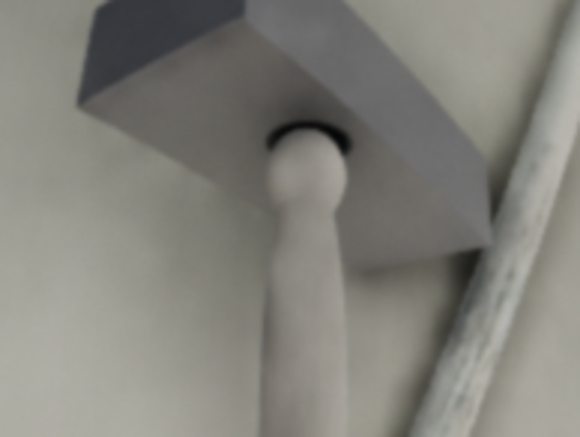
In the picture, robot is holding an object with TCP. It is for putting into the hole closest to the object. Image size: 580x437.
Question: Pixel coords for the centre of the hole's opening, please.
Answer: (309, 144)
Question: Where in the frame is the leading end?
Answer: (306, 133)
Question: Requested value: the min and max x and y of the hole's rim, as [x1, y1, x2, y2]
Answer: [270, 122, 348, 163]
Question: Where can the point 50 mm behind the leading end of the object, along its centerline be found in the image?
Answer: (302, 381)
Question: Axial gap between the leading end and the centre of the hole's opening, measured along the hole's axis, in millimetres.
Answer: 2.2 mm
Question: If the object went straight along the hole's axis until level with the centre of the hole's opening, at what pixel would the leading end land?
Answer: (306, 123)
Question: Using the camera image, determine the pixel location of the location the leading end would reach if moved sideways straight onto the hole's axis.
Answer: (309, 153)
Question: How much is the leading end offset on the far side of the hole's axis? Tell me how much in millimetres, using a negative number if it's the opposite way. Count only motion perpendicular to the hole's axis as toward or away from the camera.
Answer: -7.4
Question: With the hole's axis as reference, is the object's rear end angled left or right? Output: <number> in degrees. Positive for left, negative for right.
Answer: -1
